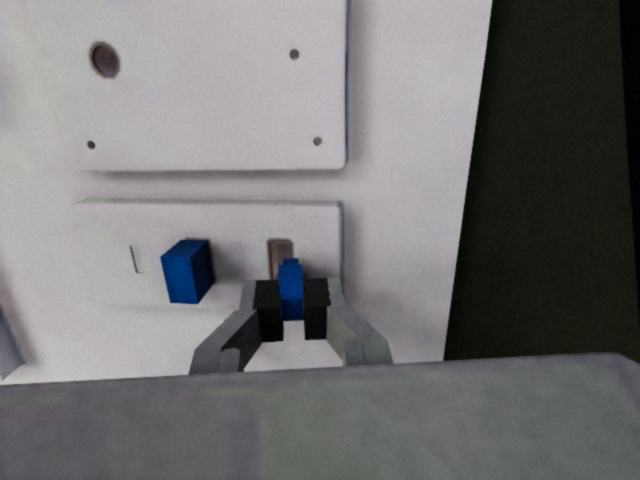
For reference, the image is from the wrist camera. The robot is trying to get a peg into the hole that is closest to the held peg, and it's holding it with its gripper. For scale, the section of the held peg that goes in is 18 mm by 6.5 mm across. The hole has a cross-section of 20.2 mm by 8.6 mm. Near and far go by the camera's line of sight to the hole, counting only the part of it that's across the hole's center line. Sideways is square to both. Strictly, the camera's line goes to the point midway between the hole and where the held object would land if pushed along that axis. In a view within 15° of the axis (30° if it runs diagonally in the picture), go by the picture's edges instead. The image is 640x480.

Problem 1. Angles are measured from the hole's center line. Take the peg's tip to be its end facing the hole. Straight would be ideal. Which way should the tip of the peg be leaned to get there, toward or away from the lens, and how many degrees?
Toward the lens, 4°

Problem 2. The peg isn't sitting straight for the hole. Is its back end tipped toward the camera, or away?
Toward

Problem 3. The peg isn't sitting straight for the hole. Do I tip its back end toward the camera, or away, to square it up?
Away

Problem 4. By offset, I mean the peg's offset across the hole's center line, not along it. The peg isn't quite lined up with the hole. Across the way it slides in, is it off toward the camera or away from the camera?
away

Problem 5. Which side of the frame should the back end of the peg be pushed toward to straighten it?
Left

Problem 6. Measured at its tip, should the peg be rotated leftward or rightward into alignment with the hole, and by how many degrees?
Rightward, 9°

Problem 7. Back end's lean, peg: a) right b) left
a

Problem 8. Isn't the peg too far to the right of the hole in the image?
Yes

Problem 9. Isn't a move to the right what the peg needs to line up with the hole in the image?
No
